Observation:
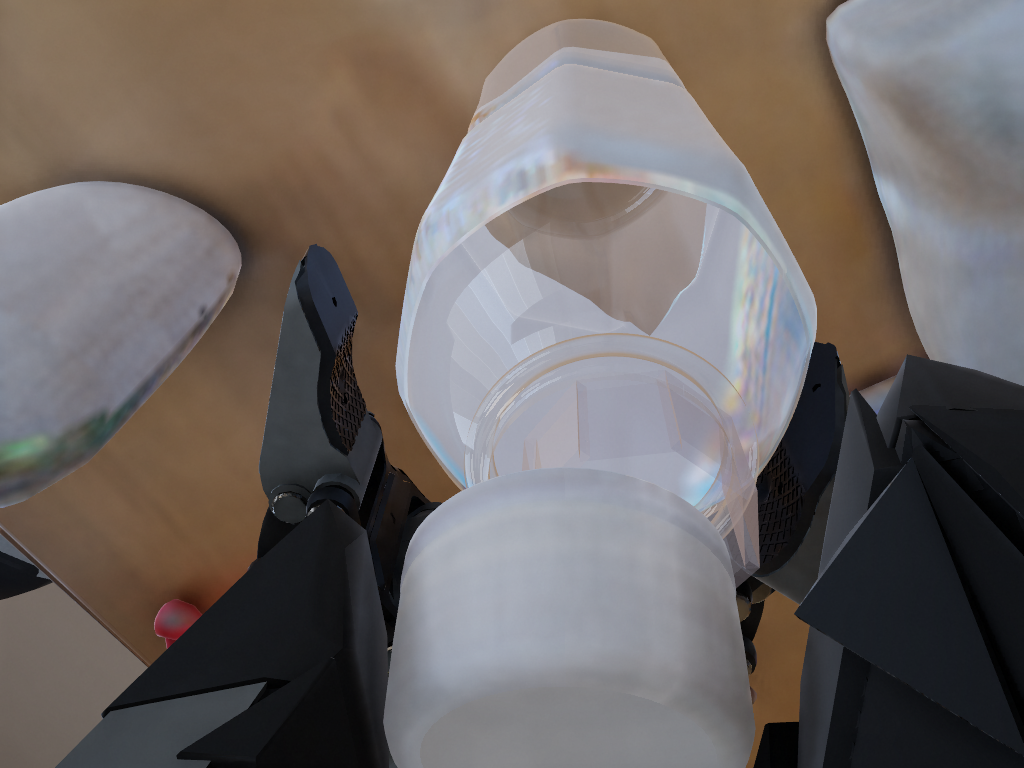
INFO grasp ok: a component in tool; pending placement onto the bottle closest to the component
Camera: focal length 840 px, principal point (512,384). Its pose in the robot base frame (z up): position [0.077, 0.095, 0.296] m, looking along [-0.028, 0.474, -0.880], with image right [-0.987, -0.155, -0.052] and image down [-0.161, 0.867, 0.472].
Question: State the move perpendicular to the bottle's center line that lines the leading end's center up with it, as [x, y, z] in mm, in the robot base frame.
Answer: [-7.3, -1.1, 0.0]
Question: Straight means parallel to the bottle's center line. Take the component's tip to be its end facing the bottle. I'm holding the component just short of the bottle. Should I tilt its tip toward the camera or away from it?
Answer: Away from the camera.
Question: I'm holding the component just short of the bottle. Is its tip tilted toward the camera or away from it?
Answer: Toward the camera.
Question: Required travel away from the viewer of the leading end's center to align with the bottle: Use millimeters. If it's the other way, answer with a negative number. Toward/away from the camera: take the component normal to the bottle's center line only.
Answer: 0.9
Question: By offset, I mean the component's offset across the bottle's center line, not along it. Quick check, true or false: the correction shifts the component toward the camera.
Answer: False
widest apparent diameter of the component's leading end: 326 px
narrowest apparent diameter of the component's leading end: 199 px
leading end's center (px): (565,577)
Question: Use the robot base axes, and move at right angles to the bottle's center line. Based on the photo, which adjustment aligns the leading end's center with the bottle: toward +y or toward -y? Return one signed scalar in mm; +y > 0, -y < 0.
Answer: -1.1
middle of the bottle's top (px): (640,541)
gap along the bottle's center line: 5.7 mm
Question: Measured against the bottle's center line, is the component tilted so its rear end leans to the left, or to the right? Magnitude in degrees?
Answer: 0.9 deg left
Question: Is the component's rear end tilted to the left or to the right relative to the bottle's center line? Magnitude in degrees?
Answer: 0.9 deg left
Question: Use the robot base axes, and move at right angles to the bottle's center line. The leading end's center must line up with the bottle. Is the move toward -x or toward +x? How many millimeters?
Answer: 7.3 mm -x
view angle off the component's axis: 53.4 deg
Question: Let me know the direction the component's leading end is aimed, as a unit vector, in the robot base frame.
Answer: [0.04, -0.21, -0.98]
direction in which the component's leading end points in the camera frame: [0.04, -0.65, 0.76]
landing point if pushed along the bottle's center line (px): (565,538)
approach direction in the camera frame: [0.05, -0.47, 0.88]
